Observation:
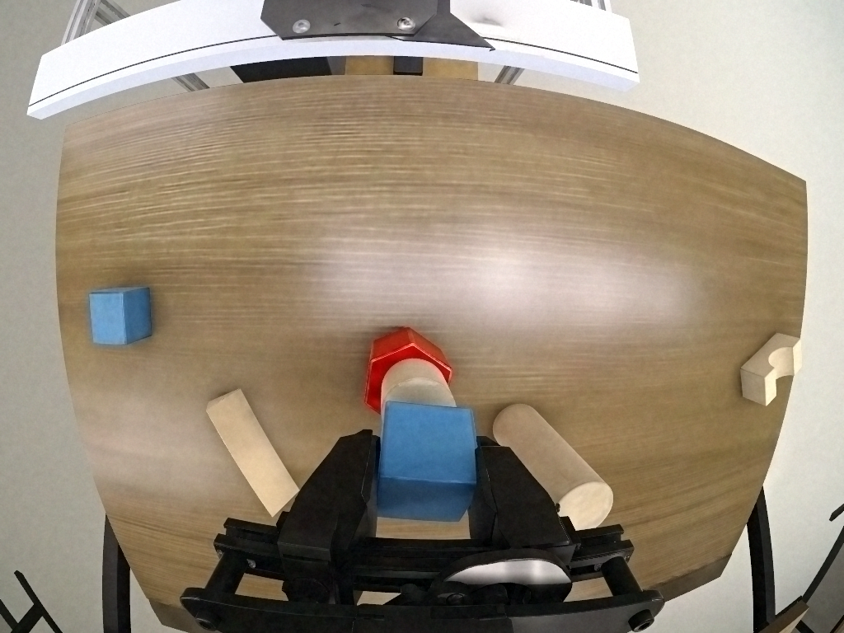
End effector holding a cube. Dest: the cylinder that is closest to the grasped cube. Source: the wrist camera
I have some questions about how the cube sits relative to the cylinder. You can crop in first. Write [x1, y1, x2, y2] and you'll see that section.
[300, 320, 530, 550]
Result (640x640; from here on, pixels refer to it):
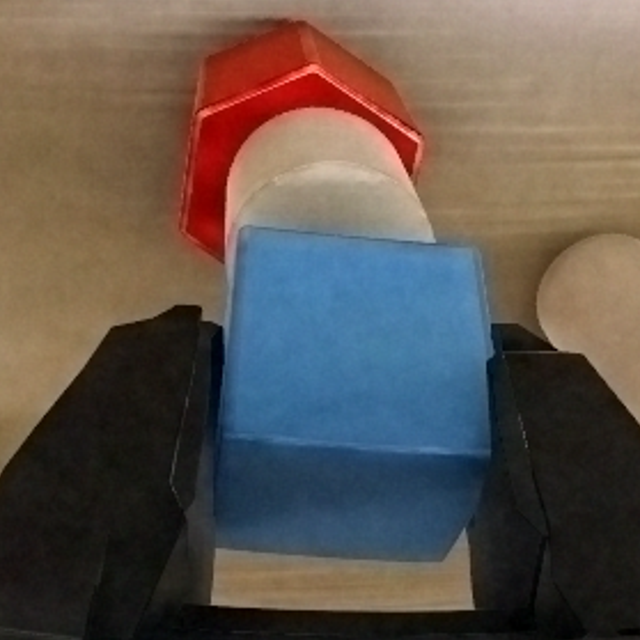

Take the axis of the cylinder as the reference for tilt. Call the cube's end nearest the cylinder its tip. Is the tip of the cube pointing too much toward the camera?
Yes

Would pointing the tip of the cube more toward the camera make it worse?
Yes

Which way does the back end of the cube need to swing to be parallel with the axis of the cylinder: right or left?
right

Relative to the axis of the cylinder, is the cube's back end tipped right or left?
left

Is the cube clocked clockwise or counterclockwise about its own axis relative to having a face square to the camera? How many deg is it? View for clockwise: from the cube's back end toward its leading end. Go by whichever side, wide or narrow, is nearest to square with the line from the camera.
clockwise, 8.9°

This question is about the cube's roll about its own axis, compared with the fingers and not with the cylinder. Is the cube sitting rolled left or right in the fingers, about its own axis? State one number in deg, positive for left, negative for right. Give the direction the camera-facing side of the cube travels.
-6.6
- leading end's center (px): (343, 304)
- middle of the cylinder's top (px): (330, 263)
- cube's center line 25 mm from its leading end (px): (342, 482)
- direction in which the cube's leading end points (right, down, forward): [0.00, -0.58, 0.81]
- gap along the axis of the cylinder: 14.3 mm
